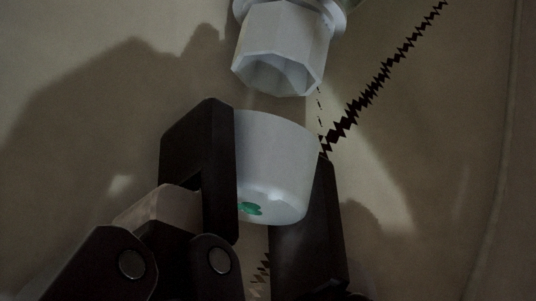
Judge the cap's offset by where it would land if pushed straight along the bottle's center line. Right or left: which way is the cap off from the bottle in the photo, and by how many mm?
Right, 0.6 mm
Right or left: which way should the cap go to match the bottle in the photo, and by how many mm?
Left, 0.6 mm
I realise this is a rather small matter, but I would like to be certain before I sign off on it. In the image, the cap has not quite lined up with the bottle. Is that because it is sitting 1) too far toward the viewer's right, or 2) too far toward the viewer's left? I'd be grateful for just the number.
1
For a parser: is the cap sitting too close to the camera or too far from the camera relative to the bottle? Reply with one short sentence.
It is too far from the camera.
